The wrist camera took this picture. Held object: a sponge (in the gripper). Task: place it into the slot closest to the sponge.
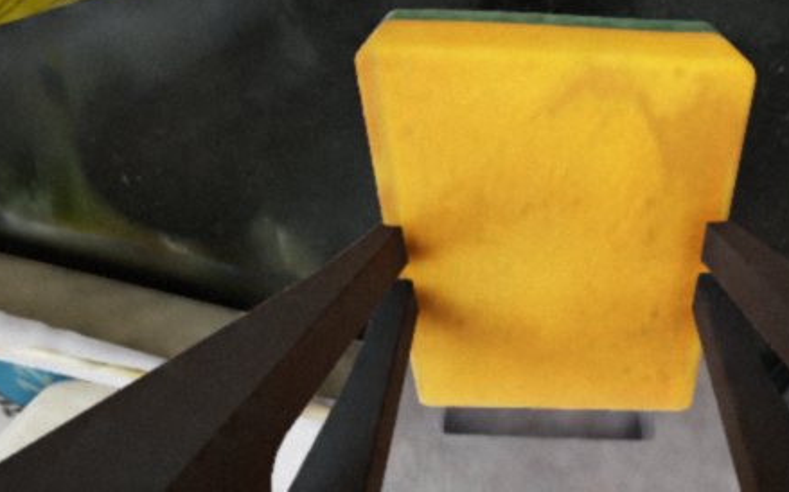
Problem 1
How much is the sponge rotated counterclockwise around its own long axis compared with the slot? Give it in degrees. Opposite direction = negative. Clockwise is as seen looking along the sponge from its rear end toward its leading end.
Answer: -1
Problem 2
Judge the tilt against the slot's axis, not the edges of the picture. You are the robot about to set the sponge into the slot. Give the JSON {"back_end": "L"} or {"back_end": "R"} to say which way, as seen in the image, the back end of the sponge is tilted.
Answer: {"back_end": "L"}
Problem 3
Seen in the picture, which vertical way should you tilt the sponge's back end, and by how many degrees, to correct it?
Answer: Down, 16°
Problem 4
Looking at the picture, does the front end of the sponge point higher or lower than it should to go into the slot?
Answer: lower
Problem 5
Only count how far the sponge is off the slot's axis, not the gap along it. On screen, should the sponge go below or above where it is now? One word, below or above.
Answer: above
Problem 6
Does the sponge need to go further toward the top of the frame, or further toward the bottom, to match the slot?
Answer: Further toward the top
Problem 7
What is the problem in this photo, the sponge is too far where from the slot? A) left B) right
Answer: A
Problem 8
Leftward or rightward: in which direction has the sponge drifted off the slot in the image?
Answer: Leftward
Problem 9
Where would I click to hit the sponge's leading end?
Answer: (552, 369)
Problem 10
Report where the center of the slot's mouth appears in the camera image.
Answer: (547, 395)
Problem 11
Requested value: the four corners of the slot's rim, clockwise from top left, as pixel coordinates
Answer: (447, 352), (645, 360), (657, 441), (436, 433)
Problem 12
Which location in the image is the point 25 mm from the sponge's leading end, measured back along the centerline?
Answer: (553, 310)
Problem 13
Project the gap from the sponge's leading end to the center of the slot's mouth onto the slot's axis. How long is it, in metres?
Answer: Hard to tell when looking along the axis: roughly 0.035 to 0.056 m. A side view would settle it.
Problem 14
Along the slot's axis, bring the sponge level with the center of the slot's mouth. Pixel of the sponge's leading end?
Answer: (539, 409)
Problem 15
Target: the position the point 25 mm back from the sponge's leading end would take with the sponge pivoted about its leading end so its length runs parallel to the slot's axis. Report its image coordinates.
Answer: (562, 338)
